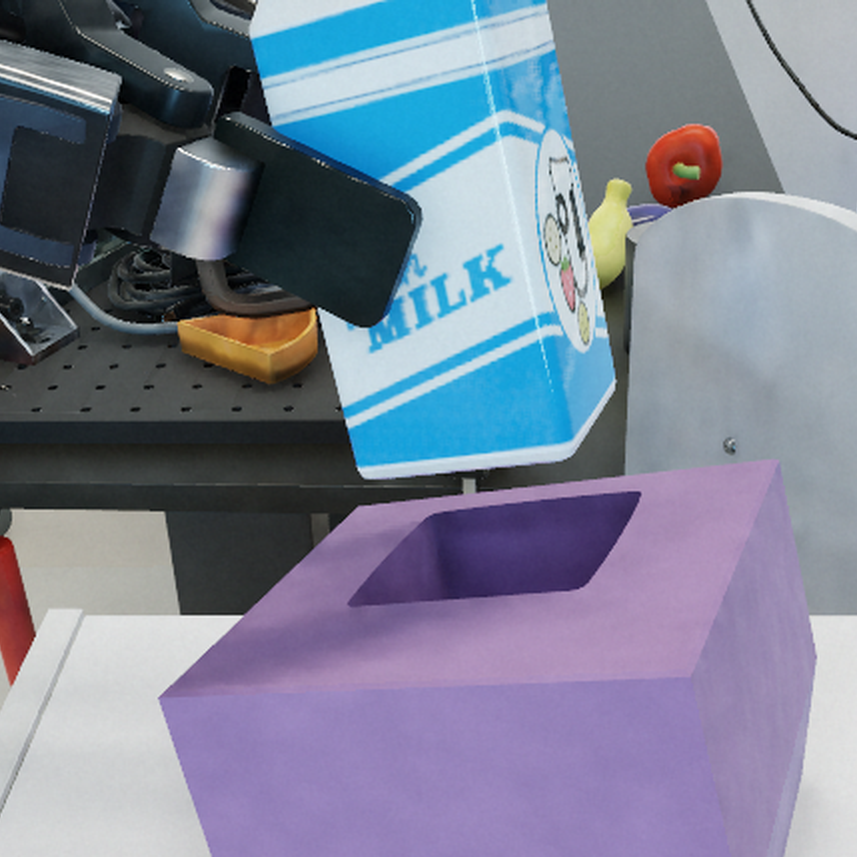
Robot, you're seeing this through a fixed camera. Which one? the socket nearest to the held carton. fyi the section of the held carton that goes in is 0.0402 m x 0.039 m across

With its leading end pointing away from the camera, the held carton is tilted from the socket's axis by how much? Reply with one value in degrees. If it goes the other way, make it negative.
1
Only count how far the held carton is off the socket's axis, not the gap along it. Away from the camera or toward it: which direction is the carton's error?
Away from the camera.
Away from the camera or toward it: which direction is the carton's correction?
Toward the camera.
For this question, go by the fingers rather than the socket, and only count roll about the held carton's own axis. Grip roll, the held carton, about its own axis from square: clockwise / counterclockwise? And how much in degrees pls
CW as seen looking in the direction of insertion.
Clockwise, 1 degree
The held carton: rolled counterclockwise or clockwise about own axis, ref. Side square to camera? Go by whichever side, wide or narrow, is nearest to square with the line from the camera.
Clockwise
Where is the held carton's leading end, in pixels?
[493, 435]
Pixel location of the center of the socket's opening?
[498, 546]
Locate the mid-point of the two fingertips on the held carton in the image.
[439, 249]
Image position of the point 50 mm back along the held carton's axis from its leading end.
[433, 159]
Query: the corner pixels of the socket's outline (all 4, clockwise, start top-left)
[428, 512], [649, 488], [588, 589], [338, 607]
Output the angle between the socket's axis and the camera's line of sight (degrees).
70 degrees
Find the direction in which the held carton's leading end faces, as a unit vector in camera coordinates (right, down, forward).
[0.24, 0.93, 0.29]
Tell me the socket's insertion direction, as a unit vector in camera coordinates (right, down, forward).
[0.27, 0.93, 0.26]
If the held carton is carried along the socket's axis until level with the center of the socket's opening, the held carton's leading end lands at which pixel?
[517, 532]
